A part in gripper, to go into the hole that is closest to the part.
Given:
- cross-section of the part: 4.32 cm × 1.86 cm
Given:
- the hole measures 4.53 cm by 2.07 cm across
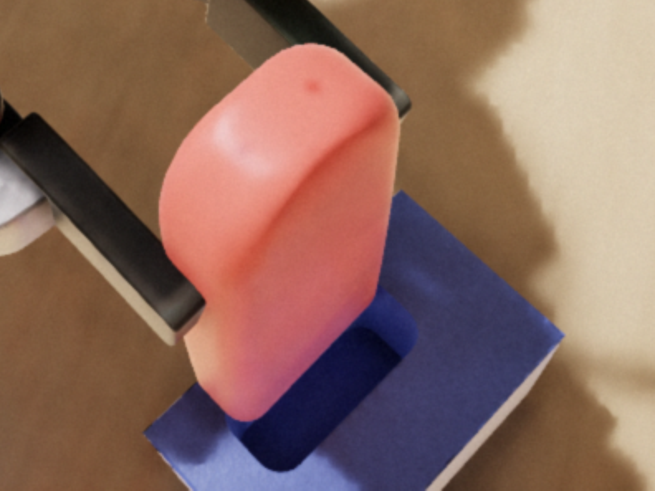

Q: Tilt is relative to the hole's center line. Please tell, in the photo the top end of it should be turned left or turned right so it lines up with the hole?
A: left

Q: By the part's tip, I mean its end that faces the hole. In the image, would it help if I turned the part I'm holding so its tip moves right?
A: Yes

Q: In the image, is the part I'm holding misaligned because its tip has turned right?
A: No

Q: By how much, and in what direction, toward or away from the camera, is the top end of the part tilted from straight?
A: 4° toward the camera

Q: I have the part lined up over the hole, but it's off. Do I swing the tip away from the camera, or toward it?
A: Toward the camera.

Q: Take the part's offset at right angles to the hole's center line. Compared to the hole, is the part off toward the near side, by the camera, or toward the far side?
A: Toward the far side, 9 mm.

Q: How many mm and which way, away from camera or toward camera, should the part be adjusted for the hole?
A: 9 mm toward the camera.

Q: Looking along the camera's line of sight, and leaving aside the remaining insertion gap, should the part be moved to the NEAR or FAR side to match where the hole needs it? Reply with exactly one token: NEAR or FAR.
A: NEAR

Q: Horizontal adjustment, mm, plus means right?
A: 7 mm

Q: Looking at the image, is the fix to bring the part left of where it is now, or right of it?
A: The fix is to bring it right.
